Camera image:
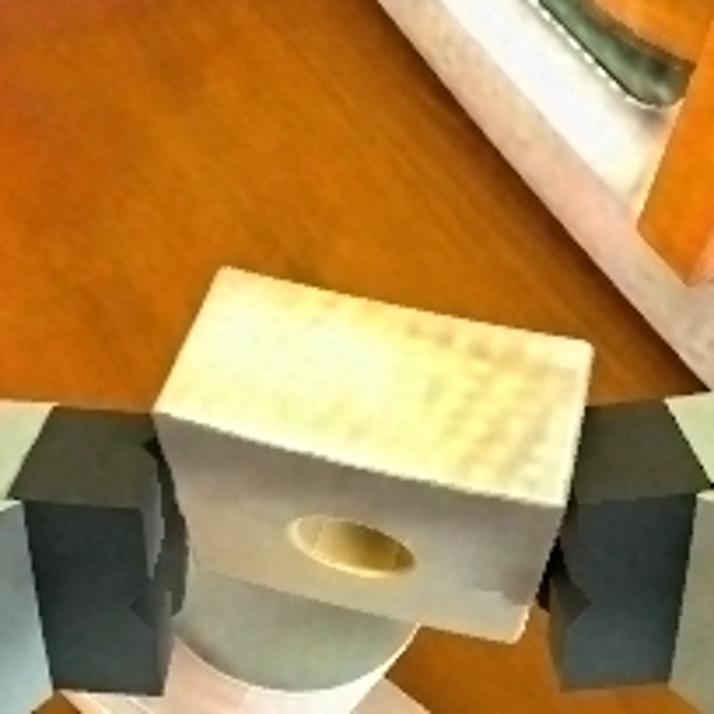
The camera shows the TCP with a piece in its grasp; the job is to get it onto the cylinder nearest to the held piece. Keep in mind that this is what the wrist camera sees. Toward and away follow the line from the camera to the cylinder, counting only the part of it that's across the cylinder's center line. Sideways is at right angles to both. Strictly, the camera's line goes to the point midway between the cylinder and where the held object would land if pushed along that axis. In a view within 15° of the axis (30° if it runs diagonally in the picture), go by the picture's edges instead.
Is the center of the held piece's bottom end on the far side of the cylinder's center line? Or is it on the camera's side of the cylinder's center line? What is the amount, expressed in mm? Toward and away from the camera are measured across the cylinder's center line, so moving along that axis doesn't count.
0 mm
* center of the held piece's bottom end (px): (374,542)
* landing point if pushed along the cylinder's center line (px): (345,589)
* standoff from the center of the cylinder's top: 12 mm
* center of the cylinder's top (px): (290,561)
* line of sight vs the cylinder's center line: 24 deg
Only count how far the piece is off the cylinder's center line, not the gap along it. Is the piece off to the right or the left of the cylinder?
It's off to the right.
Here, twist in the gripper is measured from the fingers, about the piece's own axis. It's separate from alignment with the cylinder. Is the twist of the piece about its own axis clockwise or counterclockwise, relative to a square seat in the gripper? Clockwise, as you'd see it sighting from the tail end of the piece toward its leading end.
clockwise
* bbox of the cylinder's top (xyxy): [144, 440, 431, 695]
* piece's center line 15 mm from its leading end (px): (375,469)
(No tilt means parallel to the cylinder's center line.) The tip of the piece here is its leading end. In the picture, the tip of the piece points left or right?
right
